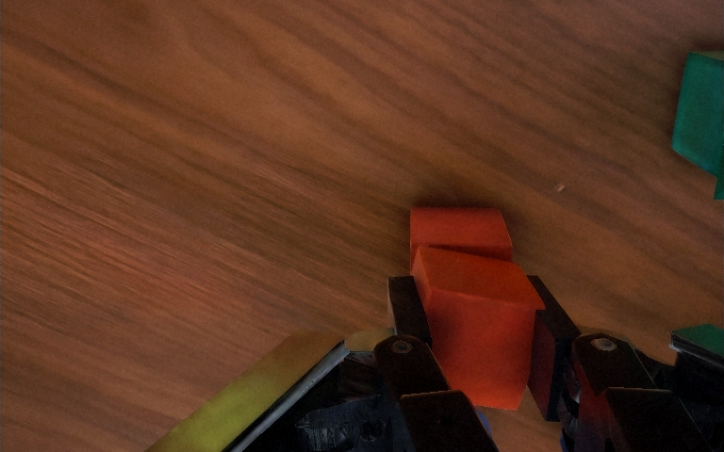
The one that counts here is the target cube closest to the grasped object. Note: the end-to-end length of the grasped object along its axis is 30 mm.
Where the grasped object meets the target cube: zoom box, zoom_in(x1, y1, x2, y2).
zoom_in(370, 240, 560, 430)
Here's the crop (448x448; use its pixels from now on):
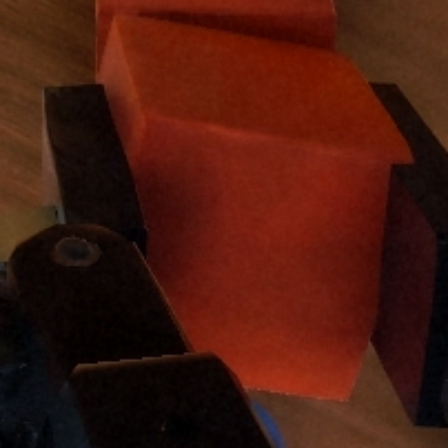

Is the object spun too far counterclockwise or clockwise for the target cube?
Clockwise

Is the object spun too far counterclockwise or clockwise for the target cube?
Clockwise

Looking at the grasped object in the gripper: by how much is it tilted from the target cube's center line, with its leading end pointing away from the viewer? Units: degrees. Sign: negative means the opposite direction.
3.3

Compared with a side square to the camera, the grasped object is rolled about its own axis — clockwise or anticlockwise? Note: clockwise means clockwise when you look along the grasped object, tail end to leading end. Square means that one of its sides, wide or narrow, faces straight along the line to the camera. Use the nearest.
Clockwise

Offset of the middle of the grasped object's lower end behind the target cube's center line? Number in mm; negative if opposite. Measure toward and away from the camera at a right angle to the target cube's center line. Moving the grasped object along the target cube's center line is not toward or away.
0.8

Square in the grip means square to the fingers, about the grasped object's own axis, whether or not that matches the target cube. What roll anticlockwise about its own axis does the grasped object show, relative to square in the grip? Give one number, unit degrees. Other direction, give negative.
-11.2

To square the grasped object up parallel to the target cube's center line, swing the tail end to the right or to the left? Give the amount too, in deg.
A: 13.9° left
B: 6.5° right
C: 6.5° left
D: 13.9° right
C

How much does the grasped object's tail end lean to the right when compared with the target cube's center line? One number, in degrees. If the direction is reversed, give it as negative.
6.5

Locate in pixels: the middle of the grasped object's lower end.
[202, 138]

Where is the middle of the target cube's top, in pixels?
[212, 120]

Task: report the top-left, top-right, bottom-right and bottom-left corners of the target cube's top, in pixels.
[95, 9], [339, 11], [322, 225], [94, 220]

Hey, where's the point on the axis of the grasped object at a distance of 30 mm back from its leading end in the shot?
[252, 262]

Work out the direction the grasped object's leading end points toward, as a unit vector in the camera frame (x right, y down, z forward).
[-0.02, -0.31, 0.95]

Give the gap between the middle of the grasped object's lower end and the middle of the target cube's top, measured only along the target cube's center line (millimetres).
2.8 mm

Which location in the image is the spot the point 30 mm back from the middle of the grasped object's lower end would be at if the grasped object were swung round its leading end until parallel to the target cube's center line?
[220, 280]

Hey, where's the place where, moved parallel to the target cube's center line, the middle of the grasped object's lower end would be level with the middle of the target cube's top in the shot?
[201, 127]
